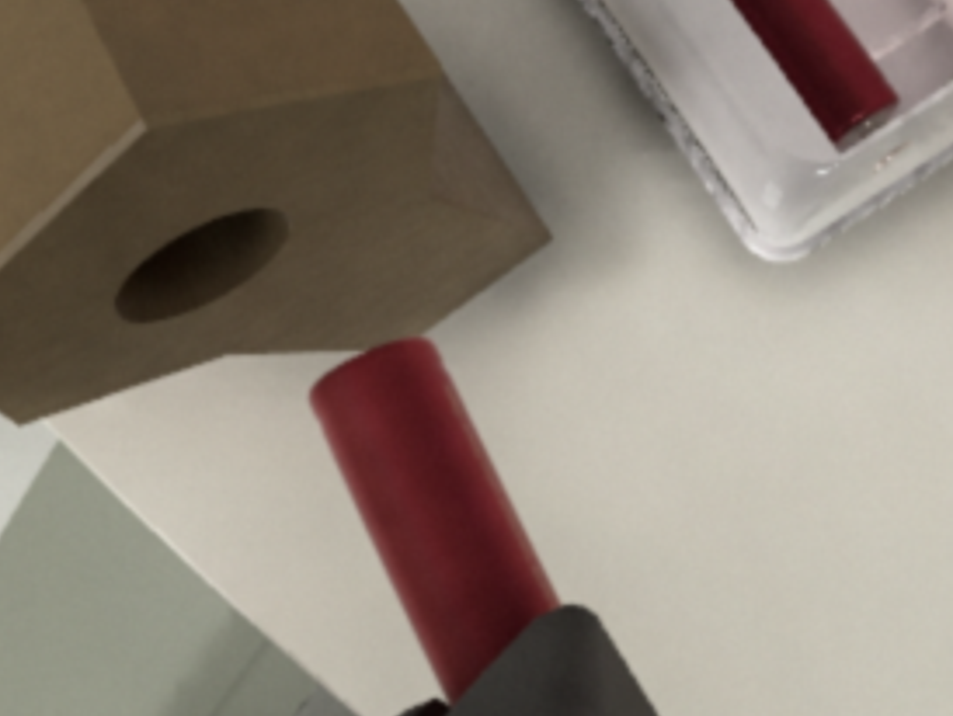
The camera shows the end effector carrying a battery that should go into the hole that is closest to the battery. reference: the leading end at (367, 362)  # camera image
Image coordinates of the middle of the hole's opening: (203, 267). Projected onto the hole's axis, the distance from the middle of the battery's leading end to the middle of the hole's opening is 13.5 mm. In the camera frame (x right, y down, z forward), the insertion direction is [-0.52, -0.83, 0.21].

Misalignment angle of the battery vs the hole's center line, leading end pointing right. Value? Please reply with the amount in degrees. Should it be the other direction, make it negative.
6

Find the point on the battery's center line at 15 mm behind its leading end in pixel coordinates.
(455, 551)

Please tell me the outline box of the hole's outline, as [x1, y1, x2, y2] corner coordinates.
[114, 208, 290, 322]

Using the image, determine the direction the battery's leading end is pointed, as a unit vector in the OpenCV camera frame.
[-0.43, -0.87, 0.22]

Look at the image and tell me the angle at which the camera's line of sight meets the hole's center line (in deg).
69

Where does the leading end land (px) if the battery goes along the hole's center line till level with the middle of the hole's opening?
(279, 211)

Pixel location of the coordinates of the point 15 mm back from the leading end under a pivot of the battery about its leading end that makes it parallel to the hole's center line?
(474, 541)
